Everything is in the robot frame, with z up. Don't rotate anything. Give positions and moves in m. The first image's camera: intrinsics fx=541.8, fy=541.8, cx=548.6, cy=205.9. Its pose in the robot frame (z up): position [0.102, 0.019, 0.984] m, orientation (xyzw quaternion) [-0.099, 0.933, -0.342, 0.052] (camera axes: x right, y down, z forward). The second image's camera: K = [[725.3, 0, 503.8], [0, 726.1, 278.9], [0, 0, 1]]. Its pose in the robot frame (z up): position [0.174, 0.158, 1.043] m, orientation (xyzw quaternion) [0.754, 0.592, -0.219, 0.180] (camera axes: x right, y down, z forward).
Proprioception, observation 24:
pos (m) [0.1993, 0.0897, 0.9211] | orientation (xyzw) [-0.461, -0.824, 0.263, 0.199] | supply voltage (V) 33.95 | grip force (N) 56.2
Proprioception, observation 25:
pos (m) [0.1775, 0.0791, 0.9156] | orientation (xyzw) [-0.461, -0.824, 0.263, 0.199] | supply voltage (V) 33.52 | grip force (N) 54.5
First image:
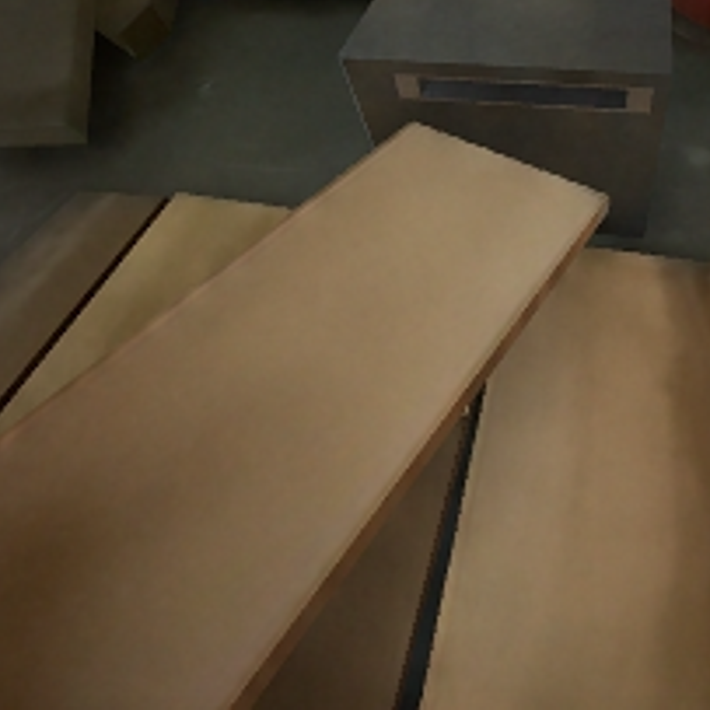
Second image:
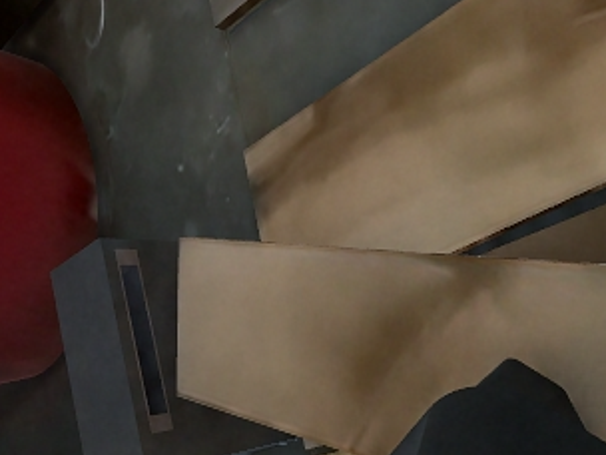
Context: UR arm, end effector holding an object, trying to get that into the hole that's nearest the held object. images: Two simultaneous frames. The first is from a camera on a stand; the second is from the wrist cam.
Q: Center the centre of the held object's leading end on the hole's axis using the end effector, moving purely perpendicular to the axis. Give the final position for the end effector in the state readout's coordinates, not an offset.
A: [0.1778, 0.0791, 0.9156]

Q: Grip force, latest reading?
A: 54.5 N
